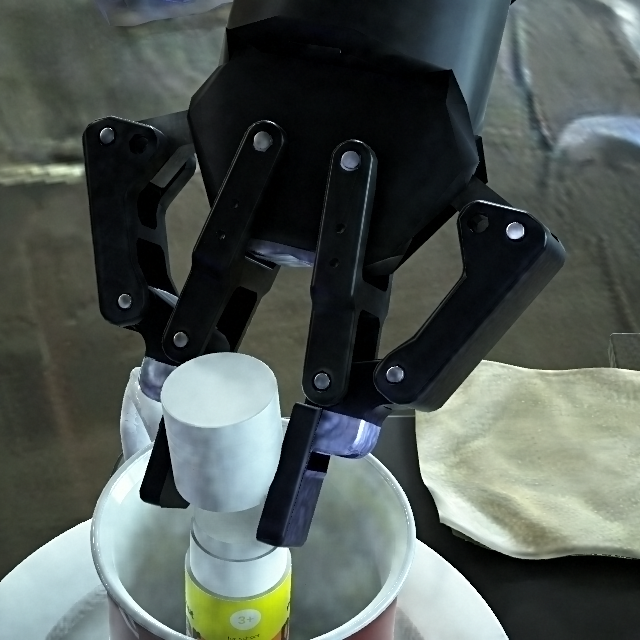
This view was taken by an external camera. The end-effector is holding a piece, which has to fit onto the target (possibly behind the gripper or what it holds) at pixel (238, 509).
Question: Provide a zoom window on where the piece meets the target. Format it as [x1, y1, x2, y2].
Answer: [120, 340, 360, 580]
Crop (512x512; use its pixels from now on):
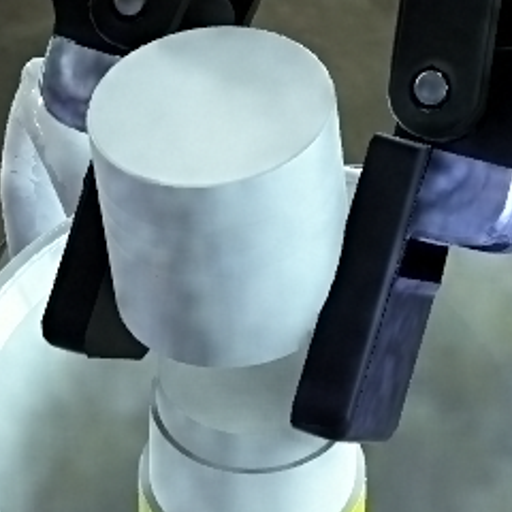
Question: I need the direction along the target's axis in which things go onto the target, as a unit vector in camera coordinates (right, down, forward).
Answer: [-0.04, 0.78, 0.63]
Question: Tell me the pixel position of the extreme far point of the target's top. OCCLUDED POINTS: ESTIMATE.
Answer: (253, 292)
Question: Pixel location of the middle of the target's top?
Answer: (253, 361)
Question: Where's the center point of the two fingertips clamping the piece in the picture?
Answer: (219, 390)
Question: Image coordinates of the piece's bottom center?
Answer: (236, 282)
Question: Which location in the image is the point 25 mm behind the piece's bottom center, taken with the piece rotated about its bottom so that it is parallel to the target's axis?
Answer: (236, 135)
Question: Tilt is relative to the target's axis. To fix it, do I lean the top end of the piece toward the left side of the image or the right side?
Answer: Right side
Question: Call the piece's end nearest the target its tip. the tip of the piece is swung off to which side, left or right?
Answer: right
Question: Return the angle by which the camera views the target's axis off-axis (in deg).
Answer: 44°
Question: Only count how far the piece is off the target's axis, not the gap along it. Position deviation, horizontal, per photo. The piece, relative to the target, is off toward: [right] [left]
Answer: Left
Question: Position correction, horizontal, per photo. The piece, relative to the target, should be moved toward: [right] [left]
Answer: Right
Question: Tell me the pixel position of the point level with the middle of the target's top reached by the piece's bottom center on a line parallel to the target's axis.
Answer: (235, 349)
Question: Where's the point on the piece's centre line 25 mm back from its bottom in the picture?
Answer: (214, 133)
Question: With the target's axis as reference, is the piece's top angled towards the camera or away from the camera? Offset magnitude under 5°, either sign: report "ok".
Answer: ok
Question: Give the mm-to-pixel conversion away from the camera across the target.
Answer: 5.7
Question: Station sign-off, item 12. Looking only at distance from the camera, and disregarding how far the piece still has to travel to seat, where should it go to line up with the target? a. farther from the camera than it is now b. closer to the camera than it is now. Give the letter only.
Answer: b
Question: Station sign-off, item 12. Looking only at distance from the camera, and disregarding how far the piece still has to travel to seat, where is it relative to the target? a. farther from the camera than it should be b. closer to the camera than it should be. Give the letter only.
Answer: a
